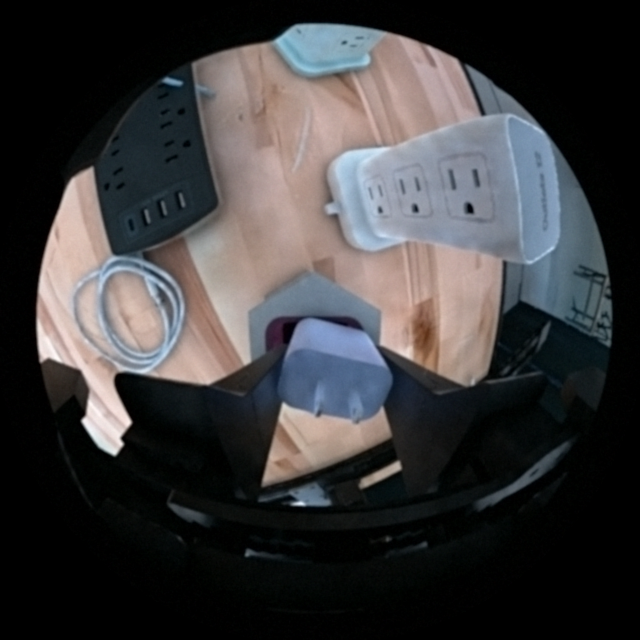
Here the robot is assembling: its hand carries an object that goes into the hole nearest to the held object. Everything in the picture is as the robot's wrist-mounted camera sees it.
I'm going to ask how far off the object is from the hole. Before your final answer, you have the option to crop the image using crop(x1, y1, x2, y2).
crop(210, 270, 430, 490)
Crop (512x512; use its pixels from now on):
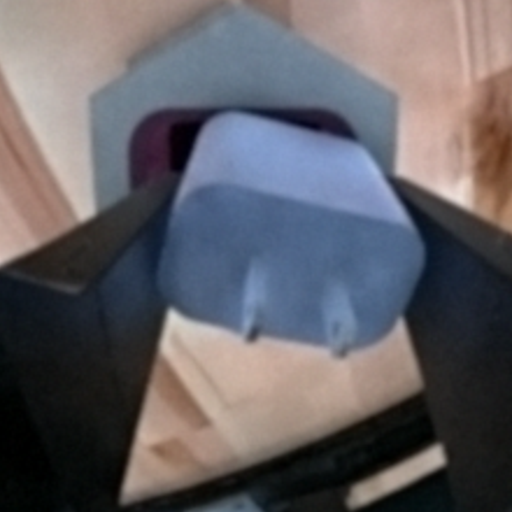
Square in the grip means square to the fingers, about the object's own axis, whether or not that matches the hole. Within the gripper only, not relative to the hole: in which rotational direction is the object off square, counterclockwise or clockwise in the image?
Clockwise
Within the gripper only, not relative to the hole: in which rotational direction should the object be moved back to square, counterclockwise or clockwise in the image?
Counterclockwise
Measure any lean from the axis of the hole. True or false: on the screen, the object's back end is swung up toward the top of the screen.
False
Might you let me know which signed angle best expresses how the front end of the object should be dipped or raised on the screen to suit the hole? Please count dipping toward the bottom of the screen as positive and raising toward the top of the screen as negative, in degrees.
+7°
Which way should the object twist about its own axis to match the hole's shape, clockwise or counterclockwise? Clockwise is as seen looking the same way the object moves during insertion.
Counterclockwise
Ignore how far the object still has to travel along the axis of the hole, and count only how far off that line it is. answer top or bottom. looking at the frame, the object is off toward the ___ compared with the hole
top
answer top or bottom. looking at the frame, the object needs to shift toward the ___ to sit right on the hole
bottom
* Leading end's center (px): (280, 179)
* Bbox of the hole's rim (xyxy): [148, 121, 338, 245]
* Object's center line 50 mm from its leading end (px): (295, 302)
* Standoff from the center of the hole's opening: 2.1 mm
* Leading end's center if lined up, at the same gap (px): (243, 187)
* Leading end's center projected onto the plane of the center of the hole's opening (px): (280, 177)
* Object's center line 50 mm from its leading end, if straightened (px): (298, 266)
